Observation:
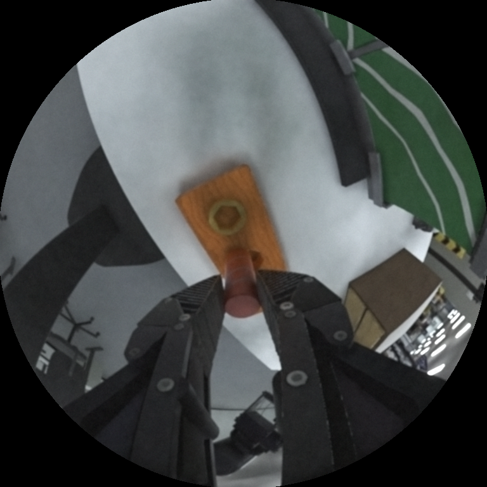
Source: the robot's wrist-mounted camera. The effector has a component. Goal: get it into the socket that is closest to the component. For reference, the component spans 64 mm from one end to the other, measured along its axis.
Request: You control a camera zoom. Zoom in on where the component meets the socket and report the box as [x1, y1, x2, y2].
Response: [170, 190, 300, 320]
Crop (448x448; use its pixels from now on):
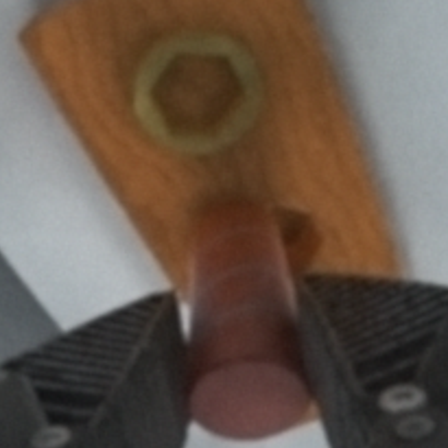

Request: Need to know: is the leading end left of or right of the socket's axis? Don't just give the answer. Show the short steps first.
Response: Leading end at x=235, y=235, socket at x=275, y=245
Gap along the axis ≈ 2.0 mm
Pushed straight in, it lands at x=234, y=231
Its miss has a component of 35.6 px left
Scale that way ≈ 3.51 px/mm
Offset = 35.6 / 3.51 = 10.1 mm
So: left

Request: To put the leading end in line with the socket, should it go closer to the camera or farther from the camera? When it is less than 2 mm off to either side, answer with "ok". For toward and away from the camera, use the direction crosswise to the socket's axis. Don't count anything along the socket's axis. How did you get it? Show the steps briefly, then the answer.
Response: Leading end at x=235, y=235, socket at x=275, y=245
Gap along the axis ≈ 2.0 mm
Pushed straight in, it lands at x=234, y=231
Its miss has a component of 25.3 px closer to the camera
Scale that way ≈ 2.81 px/mm
Offset = 25.3 / 2.81 = 9.0 mm
So: farther

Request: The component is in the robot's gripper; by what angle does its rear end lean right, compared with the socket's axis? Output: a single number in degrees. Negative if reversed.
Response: -4

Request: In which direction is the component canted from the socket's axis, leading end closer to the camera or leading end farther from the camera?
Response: farther

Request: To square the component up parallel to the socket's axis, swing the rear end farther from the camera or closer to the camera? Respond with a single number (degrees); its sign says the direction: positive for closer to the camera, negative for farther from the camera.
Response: -6
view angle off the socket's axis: 38 degrees
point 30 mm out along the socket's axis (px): x=299, y=315
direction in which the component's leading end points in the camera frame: [-0.07, -0.42, 0.90]
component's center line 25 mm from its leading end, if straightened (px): x=249, y=293
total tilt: 8 degrees
